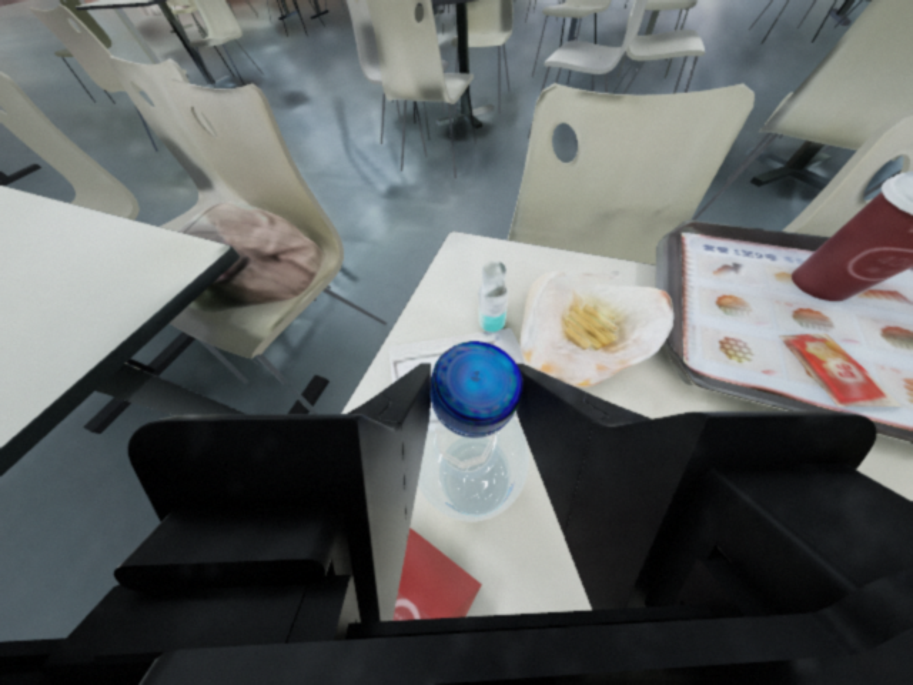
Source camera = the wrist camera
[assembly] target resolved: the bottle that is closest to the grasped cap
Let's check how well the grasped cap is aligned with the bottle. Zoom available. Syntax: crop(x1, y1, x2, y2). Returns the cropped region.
crop(370, 290, 570, 490)
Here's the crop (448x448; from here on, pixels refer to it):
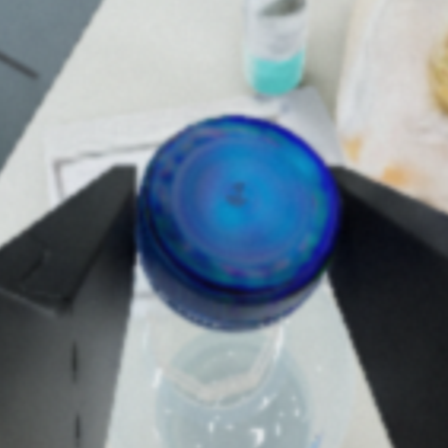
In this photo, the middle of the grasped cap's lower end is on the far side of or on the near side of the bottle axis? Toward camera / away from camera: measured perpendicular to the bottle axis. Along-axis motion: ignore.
far side
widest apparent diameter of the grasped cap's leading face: 189 px
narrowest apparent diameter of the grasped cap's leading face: 174 px
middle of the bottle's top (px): [212, 320]
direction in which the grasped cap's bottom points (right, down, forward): [-0.07, 0.55, 0.83]
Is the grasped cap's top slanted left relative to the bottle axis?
no
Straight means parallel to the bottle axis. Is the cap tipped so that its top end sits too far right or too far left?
right
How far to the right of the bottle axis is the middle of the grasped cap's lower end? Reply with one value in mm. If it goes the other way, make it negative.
6
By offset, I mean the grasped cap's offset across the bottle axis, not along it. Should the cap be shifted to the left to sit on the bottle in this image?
Yes
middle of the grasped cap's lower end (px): [230, 237]
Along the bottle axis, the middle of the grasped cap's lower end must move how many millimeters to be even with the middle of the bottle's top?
Hard to tell from nearly end-on: about 22 to 36 mm. A side view would help.
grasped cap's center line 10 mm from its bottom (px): [237, 213]
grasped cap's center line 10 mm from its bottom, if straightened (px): [228, 215]
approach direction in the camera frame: [0.09, 0.52, 0.85]
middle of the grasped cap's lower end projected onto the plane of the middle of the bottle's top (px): [234, 281]
